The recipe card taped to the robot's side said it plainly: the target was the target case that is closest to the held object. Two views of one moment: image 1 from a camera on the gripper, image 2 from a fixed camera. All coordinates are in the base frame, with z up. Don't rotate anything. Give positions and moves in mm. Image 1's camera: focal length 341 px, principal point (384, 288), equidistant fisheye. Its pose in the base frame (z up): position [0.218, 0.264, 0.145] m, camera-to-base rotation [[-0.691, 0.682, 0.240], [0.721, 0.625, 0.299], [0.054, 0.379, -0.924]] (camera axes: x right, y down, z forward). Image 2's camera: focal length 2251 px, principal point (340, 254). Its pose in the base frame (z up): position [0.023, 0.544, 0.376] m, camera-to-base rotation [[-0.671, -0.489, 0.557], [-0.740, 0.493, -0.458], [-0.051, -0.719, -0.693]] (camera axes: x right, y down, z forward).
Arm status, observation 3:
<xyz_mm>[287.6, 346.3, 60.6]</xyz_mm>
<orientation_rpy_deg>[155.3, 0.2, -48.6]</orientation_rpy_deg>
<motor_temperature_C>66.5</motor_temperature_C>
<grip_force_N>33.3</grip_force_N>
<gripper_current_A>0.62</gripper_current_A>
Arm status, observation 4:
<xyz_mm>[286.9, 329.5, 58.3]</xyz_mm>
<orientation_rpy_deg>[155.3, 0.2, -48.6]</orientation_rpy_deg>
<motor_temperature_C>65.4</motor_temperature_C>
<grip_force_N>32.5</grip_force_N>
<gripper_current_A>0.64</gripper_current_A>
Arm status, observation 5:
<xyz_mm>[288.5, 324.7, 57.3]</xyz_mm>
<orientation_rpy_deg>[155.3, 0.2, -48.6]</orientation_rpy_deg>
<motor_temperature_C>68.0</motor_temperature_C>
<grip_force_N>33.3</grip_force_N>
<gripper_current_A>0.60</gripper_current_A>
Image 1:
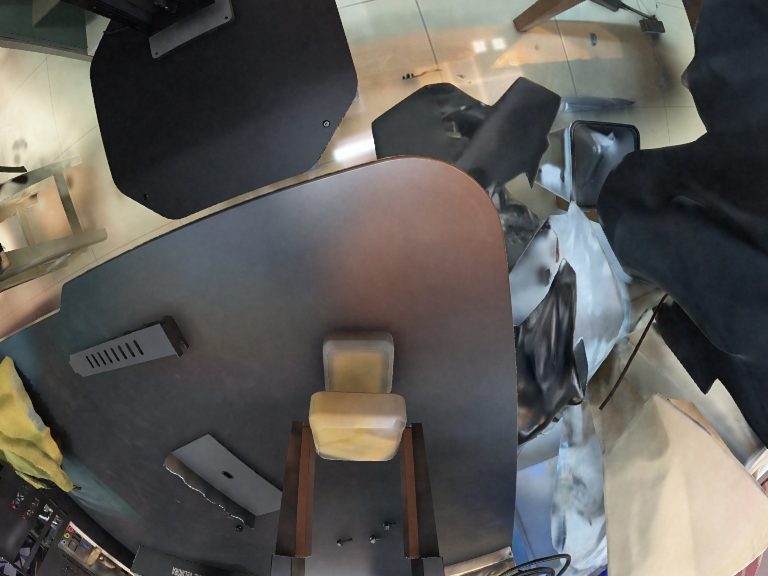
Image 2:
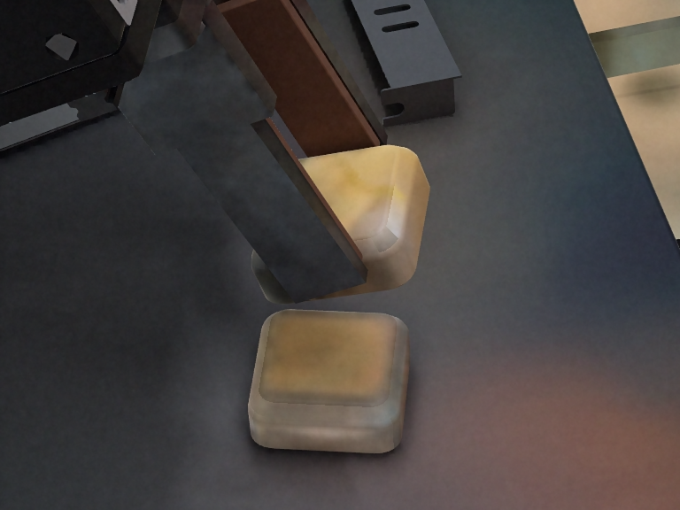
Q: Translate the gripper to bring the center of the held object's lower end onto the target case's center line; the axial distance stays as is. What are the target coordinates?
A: [293.2, 329.0, 57.3]

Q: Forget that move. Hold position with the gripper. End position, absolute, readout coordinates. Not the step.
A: [288.5, 324.7, 57.3]

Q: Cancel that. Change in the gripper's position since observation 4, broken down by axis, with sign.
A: [1.6, -4.8, -1.0]

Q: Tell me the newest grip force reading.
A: 33.3 N
